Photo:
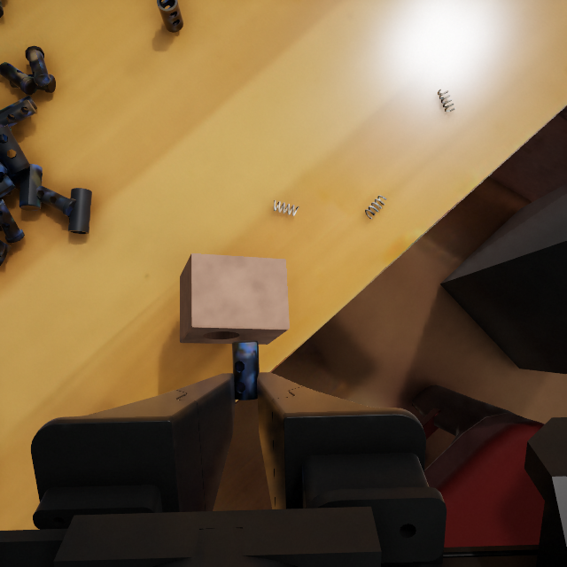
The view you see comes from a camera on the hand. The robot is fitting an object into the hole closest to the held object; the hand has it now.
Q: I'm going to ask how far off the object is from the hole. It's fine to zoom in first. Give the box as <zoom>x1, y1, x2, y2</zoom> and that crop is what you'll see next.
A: <zoom>160, 280, 300, 420</zoom>
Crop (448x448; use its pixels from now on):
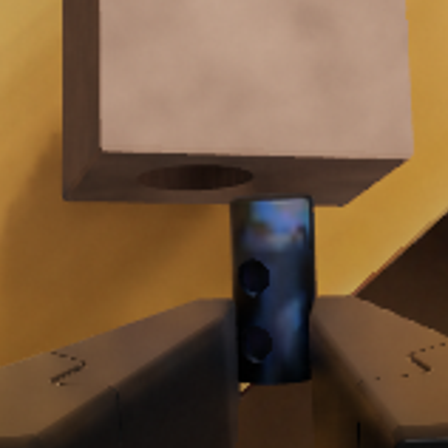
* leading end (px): [271, 196]
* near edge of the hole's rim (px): [193, 165]
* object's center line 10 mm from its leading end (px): [274, 296]
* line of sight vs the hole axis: 78 degrees
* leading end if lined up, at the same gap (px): [195, 200]
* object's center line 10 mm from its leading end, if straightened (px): [274, 296]
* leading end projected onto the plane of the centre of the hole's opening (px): [270, 173]

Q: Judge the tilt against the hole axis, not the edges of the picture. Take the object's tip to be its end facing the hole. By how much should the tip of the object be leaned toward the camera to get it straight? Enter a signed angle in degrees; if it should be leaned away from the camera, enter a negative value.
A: -17°

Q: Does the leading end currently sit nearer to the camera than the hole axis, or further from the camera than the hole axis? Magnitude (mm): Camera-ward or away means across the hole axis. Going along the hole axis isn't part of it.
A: 1 mm nearer
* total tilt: 17 degrees
